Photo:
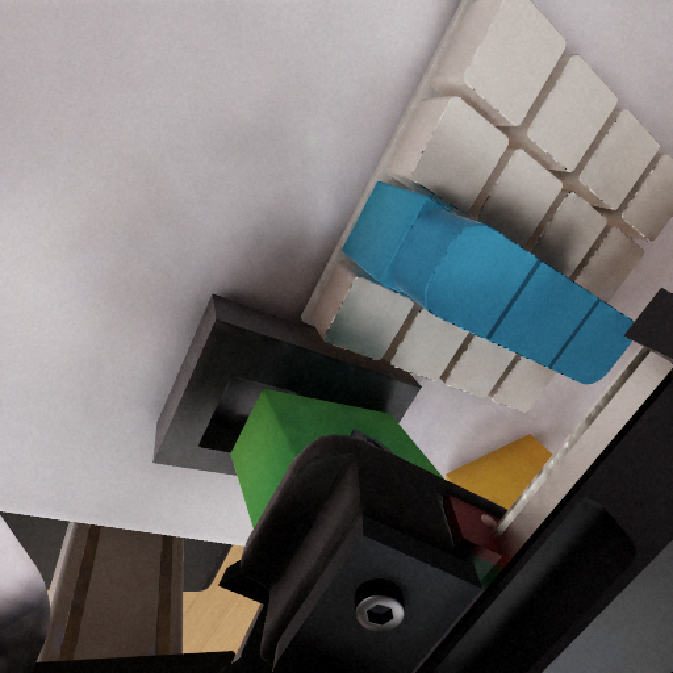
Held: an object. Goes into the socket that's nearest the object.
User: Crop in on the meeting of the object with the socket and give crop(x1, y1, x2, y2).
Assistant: crop(160, 260, 520, 620)
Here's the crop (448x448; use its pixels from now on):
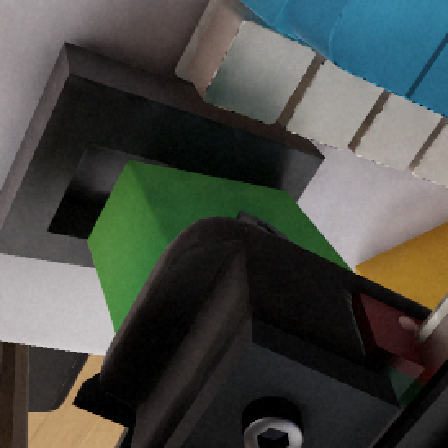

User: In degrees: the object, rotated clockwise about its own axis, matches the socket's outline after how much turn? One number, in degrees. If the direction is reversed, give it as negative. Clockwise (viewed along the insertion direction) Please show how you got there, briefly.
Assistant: Across its leading end, its midline runs from (174, 249) to (216, 176)
Matched to the socket, that would run from (175, 249) to (216, 176)
So it's rolled about 0°
Answer: 0

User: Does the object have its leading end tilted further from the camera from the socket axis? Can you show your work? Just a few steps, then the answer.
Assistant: If it were straight, the object would be seen about 43° from end-on
It's seen about 48° from end-on
Its rear end leans 48 - 43 = 5° further from the camera, so its leading end points nearer to the camera
Answer: no

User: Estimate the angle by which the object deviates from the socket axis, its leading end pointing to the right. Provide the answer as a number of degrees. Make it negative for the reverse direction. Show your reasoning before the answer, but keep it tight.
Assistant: Leading end at (195, 213)
10 mm back along its center line: (207, 235)
If it were straight, that would be at (204, 235)
The difference has a component of 3.2 px to the right
At about 3.36 px/mm, that's 3.2 / 3.36 = 1.0 mm
Its rear end leans asin(1.0 / 10) = 6° that way, so its leading end points to the left
Answer: -6

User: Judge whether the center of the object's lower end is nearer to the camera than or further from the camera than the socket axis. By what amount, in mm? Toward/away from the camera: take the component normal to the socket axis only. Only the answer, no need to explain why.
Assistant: 0.3 mm nearer

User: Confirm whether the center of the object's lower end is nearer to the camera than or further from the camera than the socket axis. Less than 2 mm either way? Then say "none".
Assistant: none
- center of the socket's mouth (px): (164, 210)
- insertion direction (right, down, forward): [-0.31, -0.44, 0.84]
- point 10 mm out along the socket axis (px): (171, 230)
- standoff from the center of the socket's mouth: 7.5 mm
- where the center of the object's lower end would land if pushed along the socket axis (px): (189, 199)
